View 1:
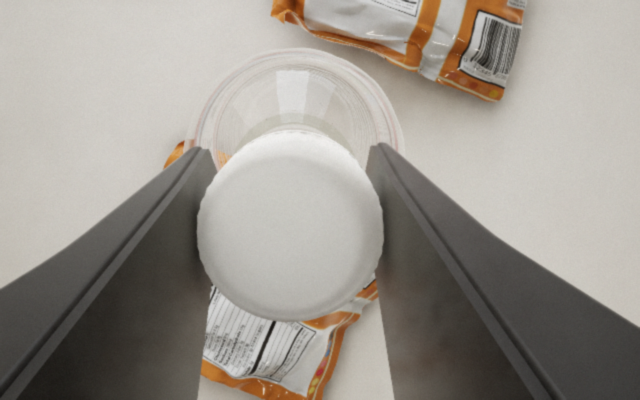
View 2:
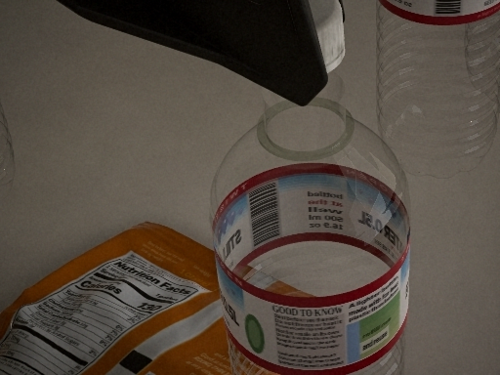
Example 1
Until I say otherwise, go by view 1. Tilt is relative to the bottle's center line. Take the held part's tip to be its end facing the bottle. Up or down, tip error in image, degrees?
Up 2°
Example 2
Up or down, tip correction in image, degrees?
Down 2°
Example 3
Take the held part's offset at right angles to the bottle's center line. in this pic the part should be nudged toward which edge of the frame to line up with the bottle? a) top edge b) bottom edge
a
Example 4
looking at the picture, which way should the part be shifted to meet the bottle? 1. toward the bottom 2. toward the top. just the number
2
